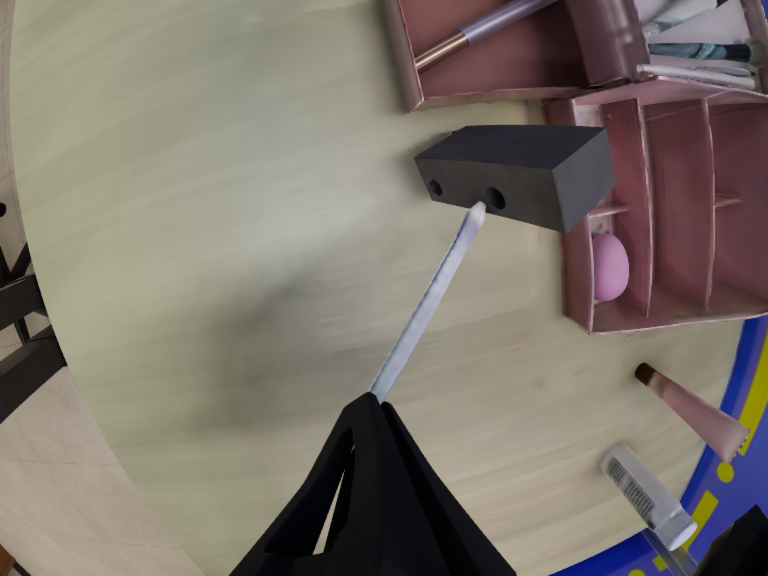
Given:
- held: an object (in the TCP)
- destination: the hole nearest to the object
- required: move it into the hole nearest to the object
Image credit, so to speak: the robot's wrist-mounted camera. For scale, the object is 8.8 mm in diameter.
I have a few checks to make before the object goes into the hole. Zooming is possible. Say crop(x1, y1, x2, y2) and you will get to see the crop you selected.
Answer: crop(400, 150, 520, 270)
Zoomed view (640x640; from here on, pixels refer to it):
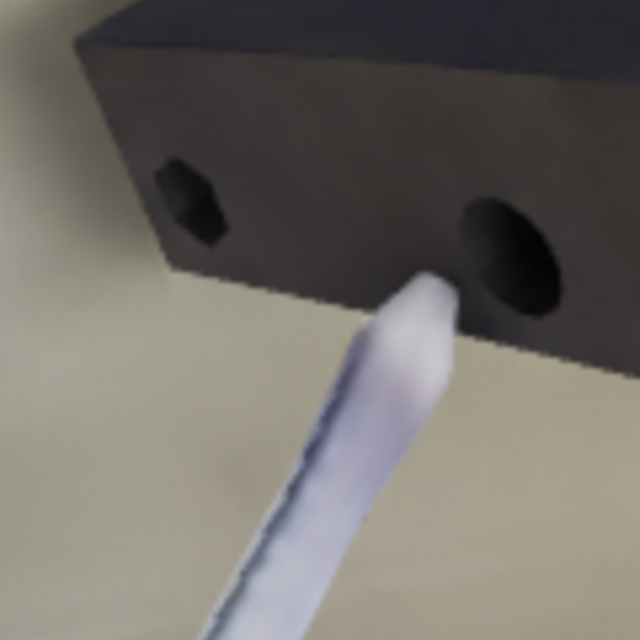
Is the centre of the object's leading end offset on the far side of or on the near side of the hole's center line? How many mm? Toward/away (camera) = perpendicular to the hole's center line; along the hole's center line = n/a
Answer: 10.6 mm to the far side
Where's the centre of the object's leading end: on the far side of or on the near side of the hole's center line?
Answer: Far side
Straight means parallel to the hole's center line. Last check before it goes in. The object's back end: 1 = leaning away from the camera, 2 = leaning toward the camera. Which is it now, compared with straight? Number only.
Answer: 2
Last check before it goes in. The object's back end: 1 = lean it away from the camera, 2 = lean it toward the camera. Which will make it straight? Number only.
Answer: 1
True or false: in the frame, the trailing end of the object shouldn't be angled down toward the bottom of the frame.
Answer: True
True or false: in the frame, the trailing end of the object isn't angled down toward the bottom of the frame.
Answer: False
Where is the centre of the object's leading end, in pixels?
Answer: (436, 290)
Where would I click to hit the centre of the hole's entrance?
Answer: (510, 258)
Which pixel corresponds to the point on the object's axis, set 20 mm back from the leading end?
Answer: (338, 473)
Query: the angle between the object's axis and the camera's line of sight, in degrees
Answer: 55
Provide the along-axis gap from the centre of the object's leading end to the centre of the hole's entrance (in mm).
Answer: 0.7
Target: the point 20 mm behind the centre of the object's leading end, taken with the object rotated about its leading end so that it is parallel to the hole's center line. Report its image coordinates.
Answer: (266, 416)
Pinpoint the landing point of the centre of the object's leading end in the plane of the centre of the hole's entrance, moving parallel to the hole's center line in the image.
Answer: (441, 286)
